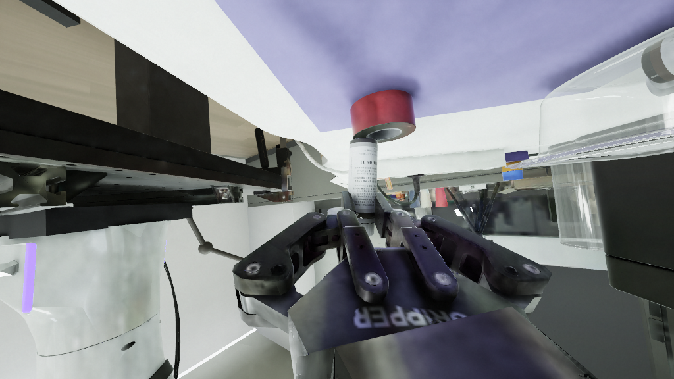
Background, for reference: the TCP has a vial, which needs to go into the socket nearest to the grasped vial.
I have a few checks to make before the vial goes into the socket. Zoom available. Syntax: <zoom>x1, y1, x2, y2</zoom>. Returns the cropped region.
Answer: <zoom>280, 110, 440, 270</zoom>
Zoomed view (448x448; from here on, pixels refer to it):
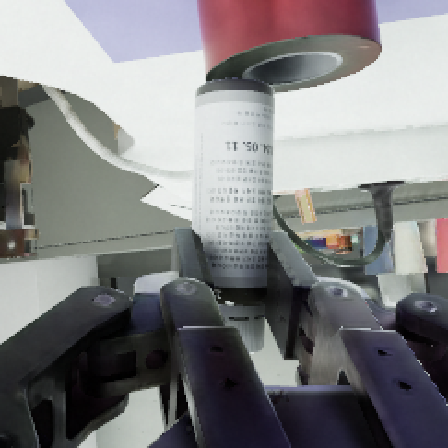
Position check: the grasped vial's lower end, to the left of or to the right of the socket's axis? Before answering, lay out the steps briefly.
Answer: Leading end at (234, 87), socket at (291, 70)
Gap along the axis ≈ 4.0 mm
Pushed straight in, it lands at (233, 74)
Its miss has a component of 58.1 px to the left
Scale that way ≈ 3.38 px/mm
Offset = 58.1 / 3.38 = 17.2 mm
So: Left
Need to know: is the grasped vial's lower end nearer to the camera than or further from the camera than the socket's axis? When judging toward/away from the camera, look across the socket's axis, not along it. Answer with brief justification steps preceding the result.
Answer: Leading end at (234, 87), socket at (291, 70)
Gap along the axis ≈ 4.0 mm
Pushed straight in, it lands at (233, 74)
Its miss has a component of 4.2 px nearer to the camera
Scale that way ≈ 0.98 px/mm
Offset = 4.2 / 0.98 = 4.3 mm
So: Nearer
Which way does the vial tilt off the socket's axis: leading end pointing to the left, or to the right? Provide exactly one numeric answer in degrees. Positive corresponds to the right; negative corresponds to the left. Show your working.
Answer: Leading end at (234, 87)
50 mm back along its center line: (230, 253)
If it were straight, that would be at (251, 252)
The difference has a component of 20.9 px to the left
At about 3.37 px/mm, that's 20.9 / 3.37 = 6.2 mm
Its back end leans asin(6.2 / 50) = 7° that way, so its leading end points to the right
So: +7
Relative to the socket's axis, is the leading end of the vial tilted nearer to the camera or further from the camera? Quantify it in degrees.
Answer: 0 deg
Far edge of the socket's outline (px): (290, 82)
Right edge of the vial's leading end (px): (274, 86)
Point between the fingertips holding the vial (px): (226, 259)
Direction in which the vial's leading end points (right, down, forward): [0.03, -1.00, 0.02]
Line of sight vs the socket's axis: 73 deg
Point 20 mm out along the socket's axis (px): (298, 135)
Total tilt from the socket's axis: 7 deg
